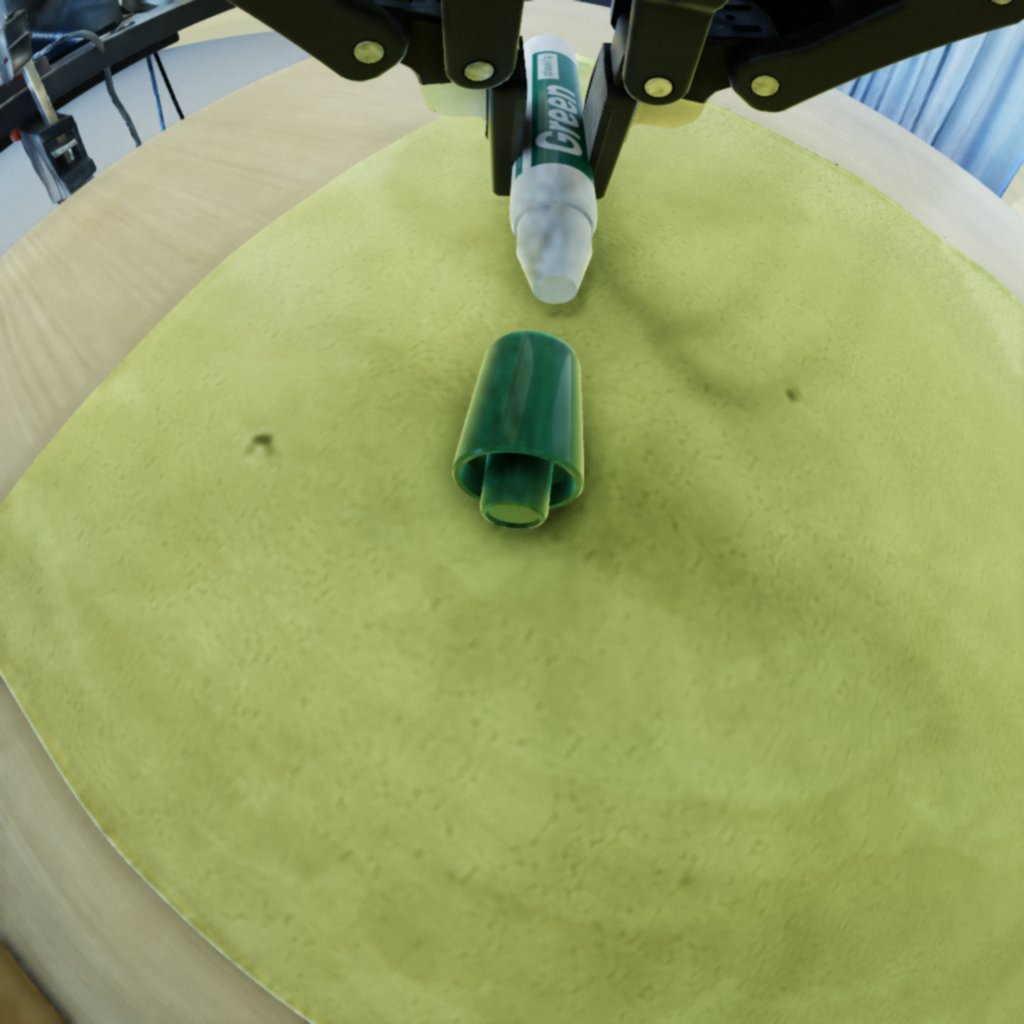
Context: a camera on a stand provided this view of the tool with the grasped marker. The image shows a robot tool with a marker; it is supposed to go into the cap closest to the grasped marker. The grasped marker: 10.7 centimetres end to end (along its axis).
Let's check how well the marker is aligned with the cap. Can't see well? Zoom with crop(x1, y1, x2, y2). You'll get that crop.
crop(430, 110, 750, 430)
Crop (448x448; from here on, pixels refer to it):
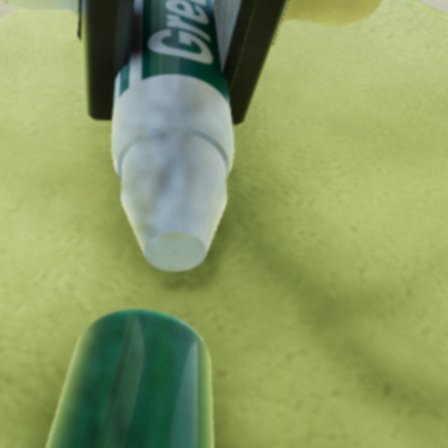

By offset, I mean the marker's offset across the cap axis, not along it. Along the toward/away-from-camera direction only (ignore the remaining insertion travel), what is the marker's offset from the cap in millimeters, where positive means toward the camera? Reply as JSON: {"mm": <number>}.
{"mm": 4}

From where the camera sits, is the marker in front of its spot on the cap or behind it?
in front

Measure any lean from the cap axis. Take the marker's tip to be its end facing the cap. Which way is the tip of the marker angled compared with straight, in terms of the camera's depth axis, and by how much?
Away from the camera, 8°

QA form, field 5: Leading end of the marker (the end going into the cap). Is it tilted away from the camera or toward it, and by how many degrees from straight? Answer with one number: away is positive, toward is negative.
8°

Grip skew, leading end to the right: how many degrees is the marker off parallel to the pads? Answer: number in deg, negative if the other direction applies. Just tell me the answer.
0
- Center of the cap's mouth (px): (143, 354)
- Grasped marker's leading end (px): (175, 252)
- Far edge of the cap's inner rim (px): (139, 391)
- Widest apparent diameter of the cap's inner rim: 123 px
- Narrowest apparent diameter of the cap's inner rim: 79 px
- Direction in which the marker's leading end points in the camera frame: [-0.03, 0.96, -0.27]
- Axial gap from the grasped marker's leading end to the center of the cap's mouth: 15 mm
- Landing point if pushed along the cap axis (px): (166, 336)
